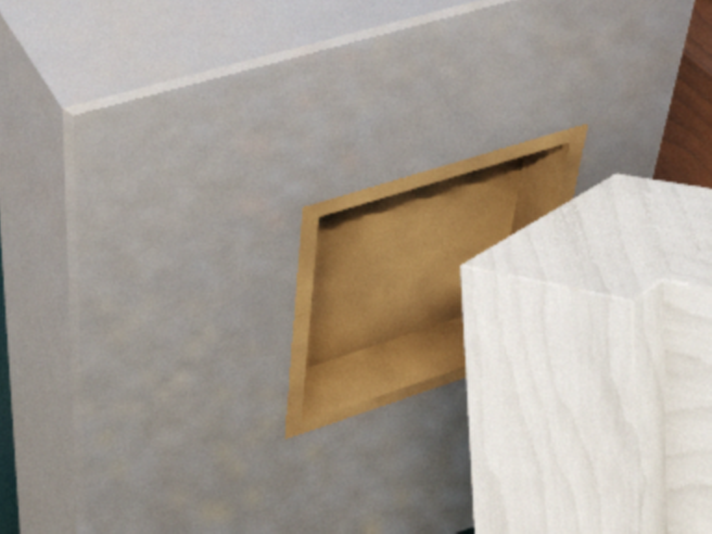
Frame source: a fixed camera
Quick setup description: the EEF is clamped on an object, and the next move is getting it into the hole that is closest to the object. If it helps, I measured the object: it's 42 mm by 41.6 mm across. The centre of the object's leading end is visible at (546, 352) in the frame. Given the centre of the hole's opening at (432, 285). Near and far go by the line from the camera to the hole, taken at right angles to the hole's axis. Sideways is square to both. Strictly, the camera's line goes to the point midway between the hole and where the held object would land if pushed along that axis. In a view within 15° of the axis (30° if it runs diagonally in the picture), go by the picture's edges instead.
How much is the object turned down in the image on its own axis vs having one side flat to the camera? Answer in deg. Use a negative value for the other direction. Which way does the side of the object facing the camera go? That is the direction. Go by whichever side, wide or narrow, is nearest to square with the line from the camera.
28.3

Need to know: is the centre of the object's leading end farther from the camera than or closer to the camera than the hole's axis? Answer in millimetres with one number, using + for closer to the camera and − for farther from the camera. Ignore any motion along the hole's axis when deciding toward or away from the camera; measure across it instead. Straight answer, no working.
4

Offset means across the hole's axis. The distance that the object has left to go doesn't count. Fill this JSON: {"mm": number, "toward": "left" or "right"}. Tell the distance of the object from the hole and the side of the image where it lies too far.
{"mm": 7, "toward": "right"}

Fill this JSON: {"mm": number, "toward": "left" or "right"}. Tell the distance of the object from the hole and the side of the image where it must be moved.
{"mm": 7, "toward": "left"}

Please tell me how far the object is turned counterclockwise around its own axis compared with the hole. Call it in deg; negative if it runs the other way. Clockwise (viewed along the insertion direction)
-8.0

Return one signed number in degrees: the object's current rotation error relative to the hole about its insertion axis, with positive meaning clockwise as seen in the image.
8.0

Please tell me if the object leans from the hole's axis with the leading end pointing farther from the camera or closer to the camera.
farther

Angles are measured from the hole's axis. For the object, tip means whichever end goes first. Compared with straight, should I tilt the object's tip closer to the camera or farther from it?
Closer to the camera.

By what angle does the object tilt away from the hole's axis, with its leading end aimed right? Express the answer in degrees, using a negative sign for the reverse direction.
-32.2

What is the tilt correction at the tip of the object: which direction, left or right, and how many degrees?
Right, 32.2°

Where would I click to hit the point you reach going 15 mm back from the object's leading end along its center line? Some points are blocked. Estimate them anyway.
(639, 373)

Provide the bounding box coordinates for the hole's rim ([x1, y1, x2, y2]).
[301, 142, 570, 422]

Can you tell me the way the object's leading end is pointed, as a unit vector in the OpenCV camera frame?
[-0.76, -0.14, 0.64]

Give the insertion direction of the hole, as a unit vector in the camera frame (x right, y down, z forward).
[-0.43, -0.59, 0.68]

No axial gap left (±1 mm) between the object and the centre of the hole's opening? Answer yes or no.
no

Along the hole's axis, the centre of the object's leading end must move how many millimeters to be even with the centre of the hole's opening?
25 mm

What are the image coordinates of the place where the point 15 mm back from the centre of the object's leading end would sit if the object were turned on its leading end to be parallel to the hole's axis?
(605, 422)

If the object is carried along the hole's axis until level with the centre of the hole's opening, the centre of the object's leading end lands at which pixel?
(457, 244)
